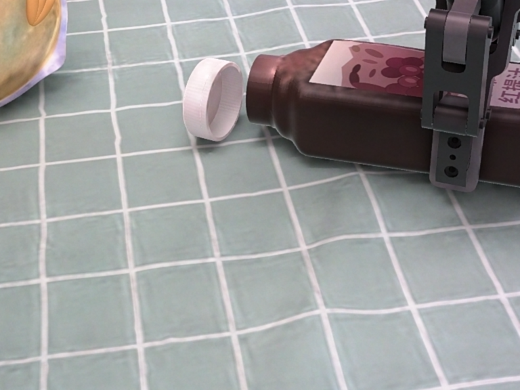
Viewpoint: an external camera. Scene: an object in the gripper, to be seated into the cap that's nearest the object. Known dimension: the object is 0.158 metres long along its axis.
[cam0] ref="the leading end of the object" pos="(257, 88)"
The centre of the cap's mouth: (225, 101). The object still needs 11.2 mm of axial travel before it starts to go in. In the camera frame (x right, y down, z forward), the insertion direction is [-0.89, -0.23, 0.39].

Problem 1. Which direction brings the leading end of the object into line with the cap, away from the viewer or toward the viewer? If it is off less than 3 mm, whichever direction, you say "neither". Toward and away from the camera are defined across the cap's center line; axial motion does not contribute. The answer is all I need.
toward

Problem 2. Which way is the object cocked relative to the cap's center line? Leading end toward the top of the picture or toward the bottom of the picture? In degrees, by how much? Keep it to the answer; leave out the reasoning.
down, 5 degrees

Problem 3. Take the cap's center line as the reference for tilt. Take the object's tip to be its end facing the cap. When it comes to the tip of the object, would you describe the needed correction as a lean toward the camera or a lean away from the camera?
Away

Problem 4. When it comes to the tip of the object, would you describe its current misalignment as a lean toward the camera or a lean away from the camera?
Toward

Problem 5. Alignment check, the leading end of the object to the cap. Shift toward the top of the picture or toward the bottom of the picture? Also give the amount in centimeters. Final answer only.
down, 1.0 cm

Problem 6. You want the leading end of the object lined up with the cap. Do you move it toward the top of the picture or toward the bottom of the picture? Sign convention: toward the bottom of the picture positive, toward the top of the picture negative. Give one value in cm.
+1.0
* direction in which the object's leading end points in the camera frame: [-0.94, -0.15, 0.30]
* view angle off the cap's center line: 64 degrees
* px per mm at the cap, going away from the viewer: 0.9
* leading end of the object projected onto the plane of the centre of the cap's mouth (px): (238, 84)
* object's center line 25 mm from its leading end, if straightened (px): (302, 98)
